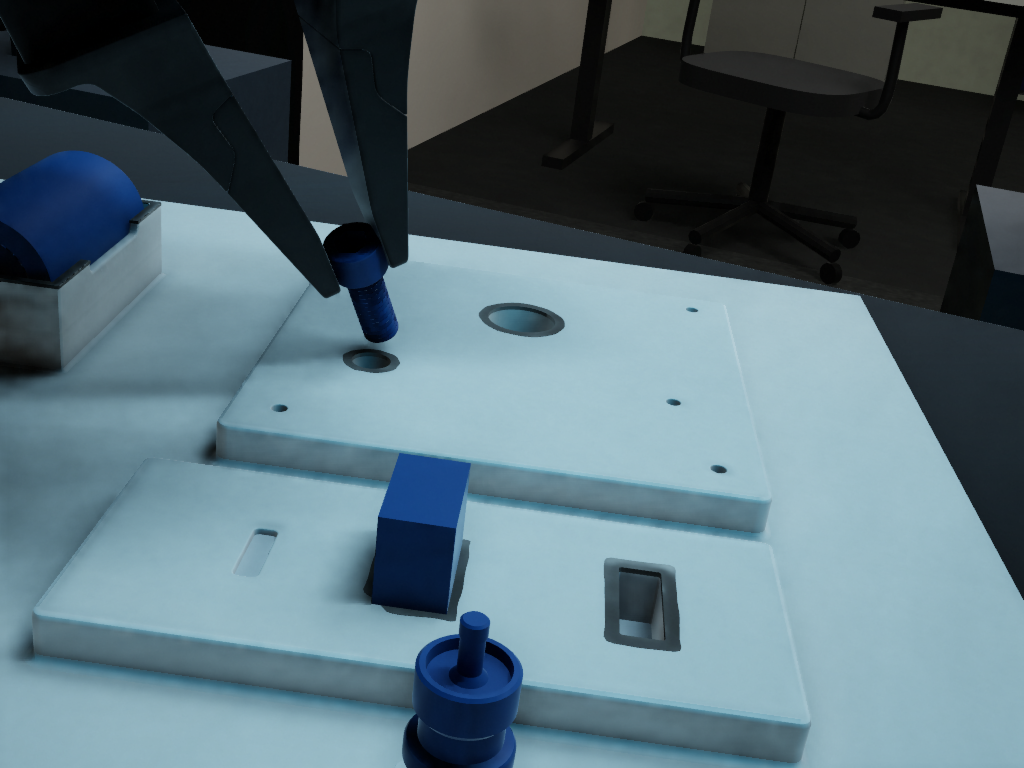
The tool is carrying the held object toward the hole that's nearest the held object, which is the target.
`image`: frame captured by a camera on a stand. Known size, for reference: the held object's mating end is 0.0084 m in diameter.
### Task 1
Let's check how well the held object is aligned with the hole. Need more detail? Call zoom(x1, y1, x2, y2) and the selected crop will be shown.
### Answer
zoom(300, 230, 500, 430)
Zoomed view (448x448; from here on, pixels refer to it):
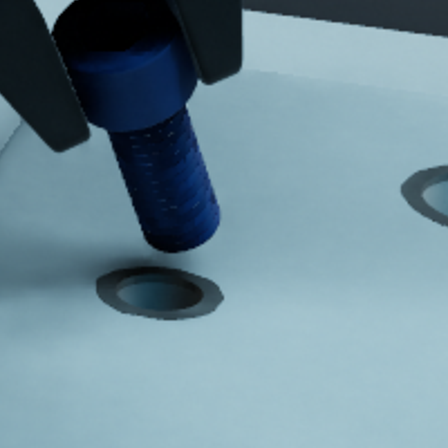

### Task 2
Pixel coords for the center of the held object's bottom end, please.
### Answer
[183, 226]

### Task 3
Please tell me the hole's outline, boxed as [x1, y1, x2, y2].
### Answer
[115, 274, 203, 310]

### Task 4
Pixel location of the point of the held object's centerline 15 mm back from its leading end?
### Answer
[148, 126]

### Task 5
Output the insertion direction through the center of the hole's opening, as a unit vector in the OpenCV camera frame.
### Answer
[-0.12, 0.90, 0.42]

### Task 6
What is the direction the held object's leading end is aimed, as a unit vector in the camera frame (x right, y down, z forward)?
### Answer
[0.14, 0.63, 0.77]

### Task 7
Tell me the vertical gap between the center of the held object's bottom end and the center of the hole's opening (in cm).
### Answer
0.40

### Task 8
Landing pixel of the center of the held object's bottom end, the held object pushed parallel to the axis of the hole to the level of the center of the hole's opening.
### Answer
[180, 261]

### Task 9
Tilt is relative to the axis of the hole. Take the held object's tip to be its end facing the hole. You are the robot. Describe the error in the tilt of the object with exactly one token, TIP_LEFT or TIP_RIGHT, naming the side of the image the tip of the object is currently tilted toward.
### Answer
TIP_RIGHT

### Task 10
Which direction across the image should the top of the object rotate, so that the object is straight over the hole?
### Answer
Right

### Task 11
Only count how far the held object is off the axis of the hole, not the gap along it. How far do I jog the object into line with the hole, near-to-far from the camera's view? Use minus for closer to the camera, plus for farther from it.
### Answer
-8.1 mm

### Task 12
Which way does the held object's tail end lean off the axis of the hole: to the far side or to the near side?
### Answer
near side

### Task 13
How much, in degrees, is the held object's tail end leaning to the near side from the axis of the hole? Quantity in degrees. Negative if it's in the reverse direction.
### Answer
+25
